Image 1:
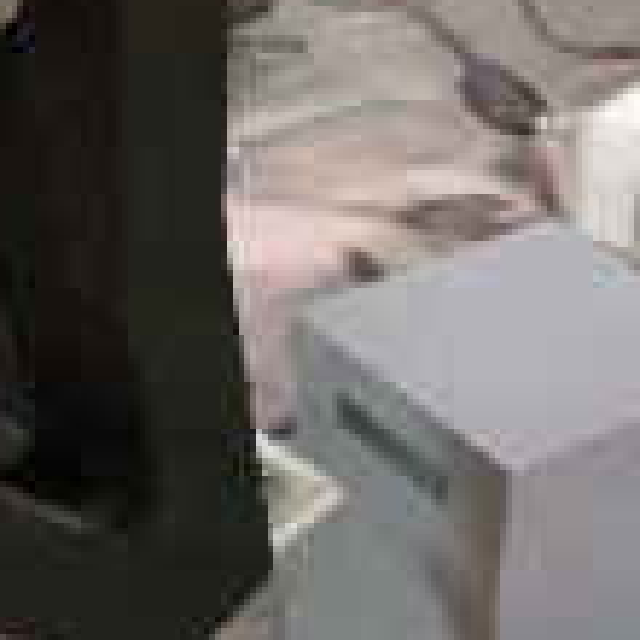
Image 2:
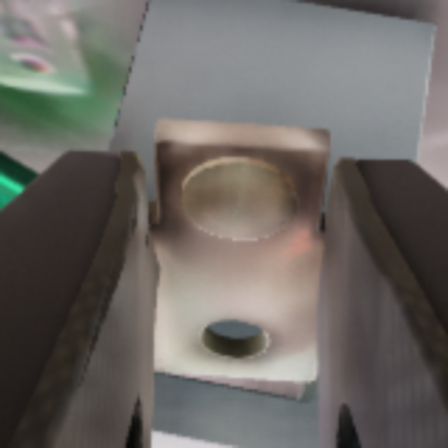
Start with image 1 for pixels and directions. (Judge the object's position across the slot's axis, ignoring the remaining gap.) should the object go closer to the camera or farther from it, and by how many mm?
farther from the camera, 0.6 mm

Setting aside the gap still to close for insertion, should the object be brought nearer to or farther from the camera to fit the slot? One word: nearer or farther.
farther

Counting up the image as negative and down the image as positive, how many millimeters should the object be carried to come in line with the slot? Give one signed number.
+2.0 mm

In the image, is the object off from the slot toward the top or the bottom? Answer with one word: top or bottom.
top

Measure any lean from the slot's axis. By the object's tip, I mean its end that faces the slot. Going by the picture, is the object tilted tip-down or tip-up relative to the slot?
tip-up

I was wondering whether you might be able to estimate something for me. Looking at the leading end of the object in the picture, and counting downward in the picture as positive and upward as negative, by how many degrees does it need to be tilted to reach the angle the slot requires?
+16°

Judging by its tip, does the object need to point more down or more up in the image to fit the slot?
down

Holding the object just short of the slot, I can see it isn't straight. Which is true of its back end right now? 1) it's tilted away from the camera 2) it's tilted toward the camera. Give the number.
1

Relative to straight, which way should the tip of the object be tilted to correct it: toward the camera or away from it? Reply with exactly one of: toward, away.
away
